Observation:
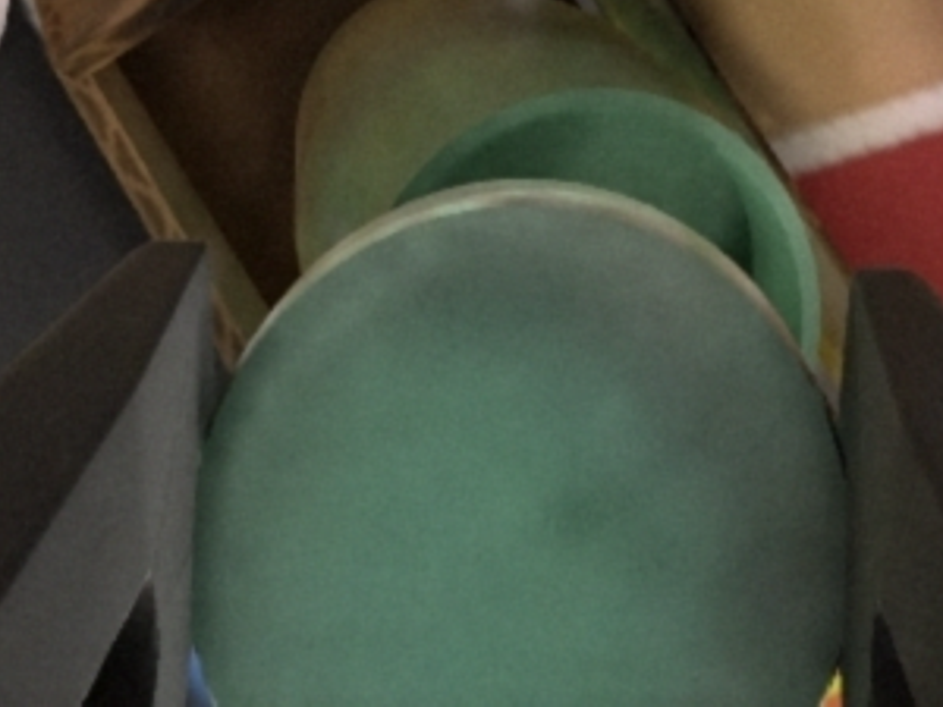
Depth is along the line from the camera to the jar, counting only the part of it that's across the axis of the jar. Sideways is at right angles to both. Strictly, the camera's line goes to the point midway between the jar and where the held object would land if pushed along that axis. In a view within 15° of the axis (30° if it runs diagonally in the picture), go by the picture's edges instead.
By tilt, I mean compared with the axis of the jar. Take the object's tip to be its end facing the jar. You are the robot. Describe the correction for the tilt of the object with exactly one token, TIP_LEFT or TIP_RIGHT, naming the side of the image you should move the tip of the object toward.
TIP_LEFT
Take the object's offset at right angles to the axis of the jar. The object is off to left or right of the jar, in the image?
Left
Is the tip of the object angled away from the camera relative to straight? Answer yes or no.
yes
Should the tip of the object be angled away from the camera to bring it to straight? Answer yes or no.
no
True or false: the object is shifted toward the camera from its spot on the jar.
False
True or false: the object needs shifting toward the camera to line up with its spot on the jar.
True
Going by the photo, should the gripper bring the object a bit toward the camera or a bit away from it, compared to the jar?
A bit toward the camera, 2 mm.
